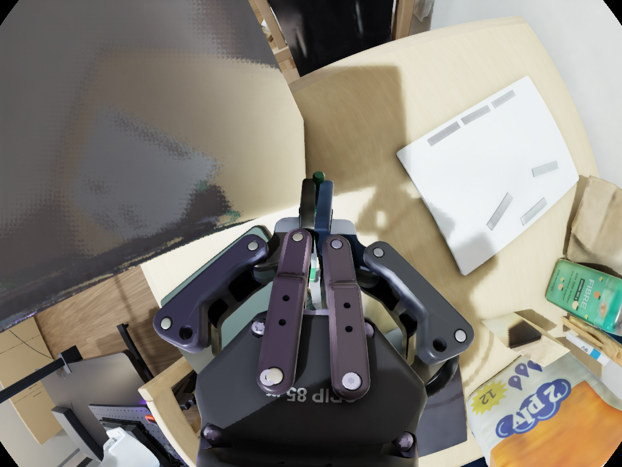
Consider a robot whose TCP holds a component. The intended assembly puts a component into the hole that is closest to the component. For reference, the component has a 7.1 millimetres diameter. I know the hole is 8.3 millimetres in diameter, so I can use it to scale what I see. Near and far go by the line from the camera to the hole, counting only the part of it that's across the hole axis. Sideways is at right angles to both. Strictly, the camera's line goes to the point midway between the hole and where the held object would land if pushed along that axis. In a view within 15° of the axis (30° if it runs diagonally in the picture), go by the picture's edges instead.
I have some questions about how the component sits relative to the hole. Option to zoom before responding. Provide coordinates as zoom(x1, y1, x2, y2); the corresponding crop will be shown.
zoom(270, 230, 370, 330)
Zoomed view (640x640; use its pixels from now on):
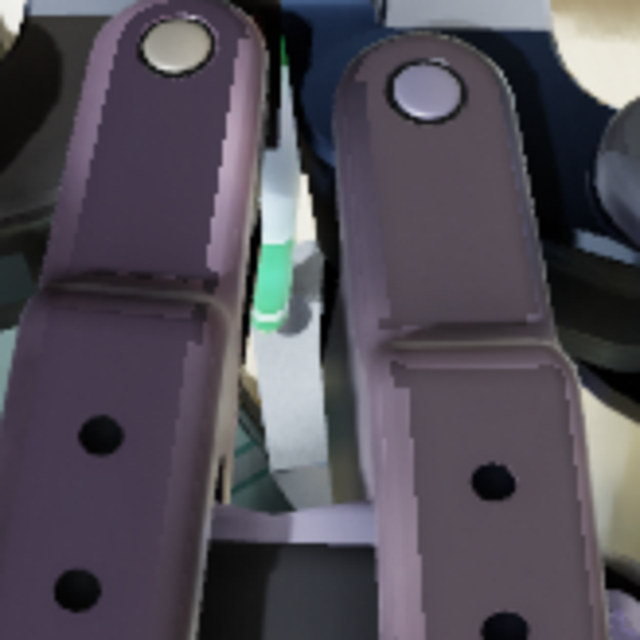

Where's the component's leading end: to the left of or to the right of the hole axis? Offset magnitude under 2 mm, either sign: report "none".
Left

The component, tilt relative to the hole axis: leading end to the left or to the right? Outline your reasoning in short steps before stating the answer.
Leading end at [265, 332]
50 mm back along its center line: [272, 238]
If it were straight, that would be at [227, 250]
The difference has a component of 46.4 px to the right
At about 6.46 px/mm, that's 46.4 / 6.46 = 7.2 mm
Its rear end leans asin(7.2 / 50) = 8° that way, so its leading end points to the left
Answer: Left

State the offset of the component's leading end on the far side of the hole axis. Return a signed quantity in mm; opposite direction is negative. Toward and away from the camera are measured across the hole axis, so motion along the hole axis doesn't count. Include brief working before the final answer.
Leading end at [265, 332], hole at [289, 314]
Gap along the axis ≈ 3.0 mm
Pushed straight in, it lands at [267, 336]
Its miss has a component of 11.4 px nearer to the camera
Scale that way ≈ 5.14 px/mm
Offset = 11.4 / 5.14 = 2.2 mm
Answer: -2.2

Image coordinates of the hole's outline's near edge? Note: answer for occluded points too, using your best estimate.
[298, 334]

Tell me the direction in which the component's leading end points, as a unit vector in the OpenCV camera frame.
[-0.02, 0.47, 0.88]

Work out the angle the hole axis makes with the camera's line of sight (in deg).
17
